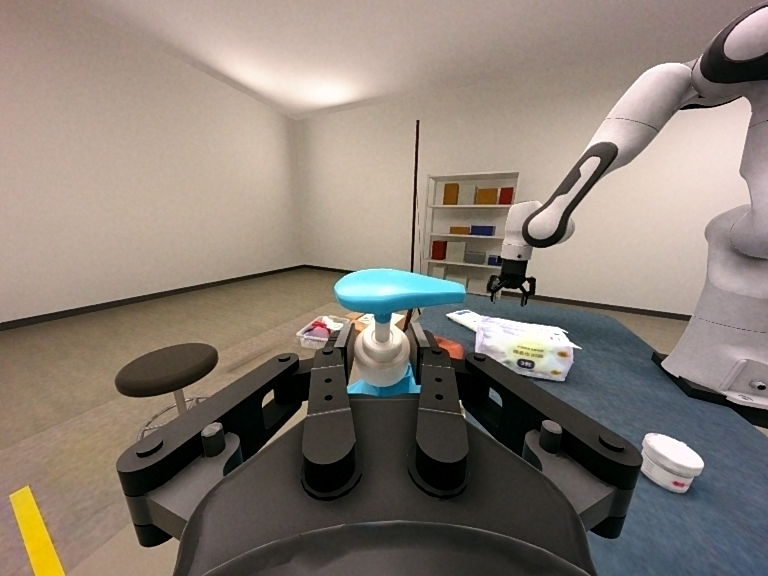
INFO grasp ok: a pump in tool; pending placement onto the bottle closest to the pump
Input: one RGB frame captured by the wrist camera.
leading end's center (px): (381, 361)
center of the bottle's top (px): (392, 367)
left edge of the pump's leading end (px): (355, 360)
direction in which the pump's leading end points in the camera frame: [-0.02, 0.77, 0.64]
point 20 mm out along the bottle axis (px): (393, 343)
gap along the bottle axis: 1.34 cm
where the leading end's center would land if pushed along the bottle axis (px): (381, 378)

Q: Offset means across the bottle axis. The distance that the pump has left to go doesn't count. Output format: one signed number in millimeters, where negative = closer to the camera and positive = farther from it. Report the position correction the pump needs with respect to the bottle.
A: 14.0

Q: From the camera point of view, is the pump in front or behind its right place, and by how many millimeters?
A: In front, 14.0 mm

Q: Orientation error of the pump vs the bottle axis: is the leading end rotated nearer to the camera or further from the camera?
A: further

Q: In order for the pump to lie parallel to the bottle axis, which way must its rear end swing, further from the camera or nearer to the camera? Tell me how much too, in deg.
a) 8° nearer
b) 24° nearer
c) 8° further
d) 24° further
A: d
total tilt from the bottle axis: 24°
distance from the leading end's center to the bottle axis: 1.61 cm
